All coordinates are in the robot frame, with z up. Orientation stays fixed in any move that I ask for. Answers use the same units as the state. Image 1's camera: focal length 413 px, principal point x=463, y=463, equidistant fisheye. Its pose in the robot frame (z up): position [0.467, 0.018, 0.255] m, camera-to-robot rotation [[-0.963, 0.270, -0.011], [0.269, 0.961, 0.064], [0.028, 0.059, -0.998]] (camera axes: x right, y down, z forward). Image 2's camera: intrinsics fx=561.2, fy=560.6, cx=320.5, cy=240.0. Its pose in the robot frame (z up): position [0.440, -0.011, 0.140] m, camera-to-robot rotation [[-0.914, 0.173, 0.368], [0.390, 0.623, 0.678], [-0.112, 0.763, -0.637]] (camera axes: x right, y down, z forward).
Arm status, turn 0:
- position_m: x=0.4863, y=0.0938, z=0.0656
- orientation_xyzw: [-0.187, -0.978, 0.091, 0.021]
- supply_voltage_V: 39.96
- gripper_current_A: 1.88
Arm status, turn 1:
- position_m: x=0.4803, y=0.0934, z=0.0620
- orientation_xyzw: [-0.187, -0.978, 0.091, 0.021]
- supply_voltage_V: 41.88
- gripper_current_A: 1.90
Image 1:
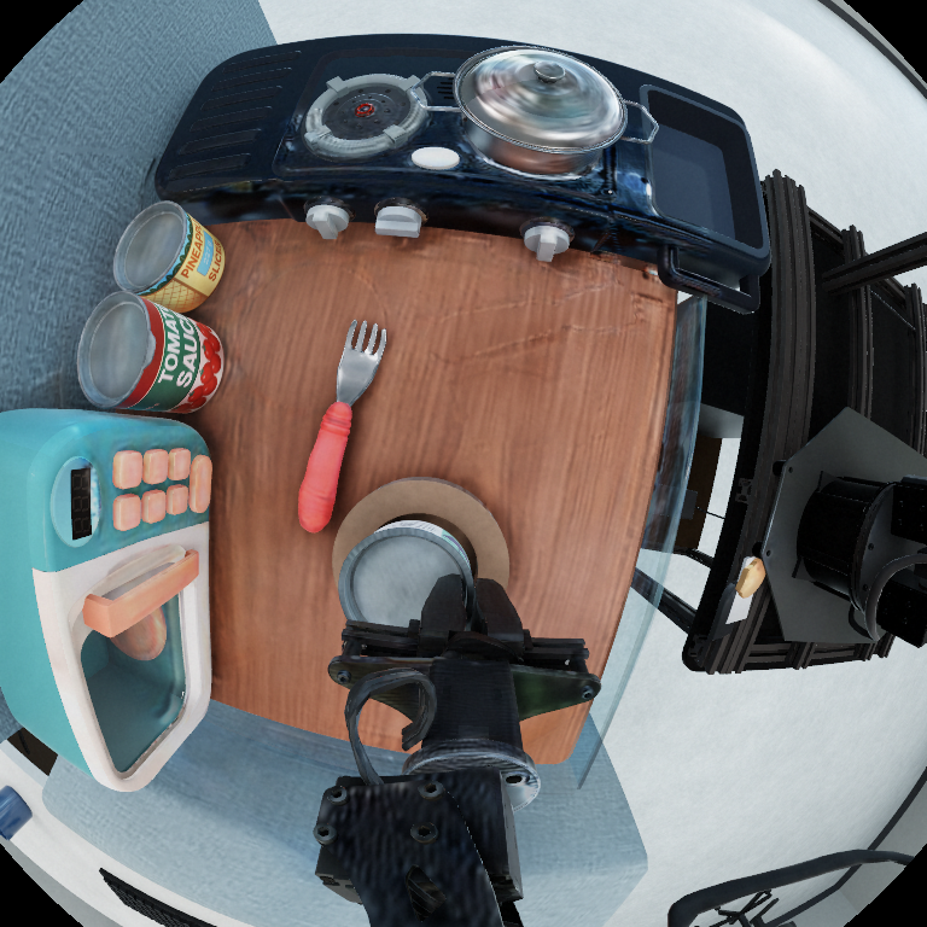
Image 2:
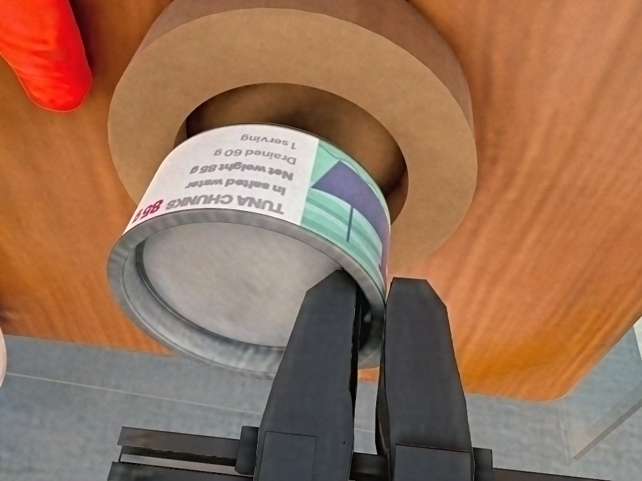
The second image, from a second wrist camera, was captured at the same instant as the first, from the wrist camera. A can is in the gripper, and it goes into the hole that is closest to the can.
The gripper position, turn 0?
x=0.4863, y=0.0938, z=0.0656
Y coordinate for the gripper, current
0.0934
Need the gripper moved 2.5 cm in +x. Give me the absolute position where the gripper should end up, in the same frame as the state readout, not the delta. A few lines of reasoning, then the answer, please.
Now at x=0.4803, y=0.0934, z=0.0620
Move by x=0.0250, y=0.0000, z=0.0000
x: 0.4803 + 0.0250 = 0.5053
y: 0.0934 + 0.0000 = 0.0934
z: 0.0620 + 0.0000 = 0.0620
=> x=0.5053, y=0.0934, z=0.0620
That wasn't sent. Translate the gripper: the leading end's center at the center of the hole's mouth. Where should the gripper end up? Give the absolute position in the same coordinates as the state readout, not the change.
x=0.4778, y=0.0945, z=0.0475
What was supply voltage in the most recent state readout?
41.88 V
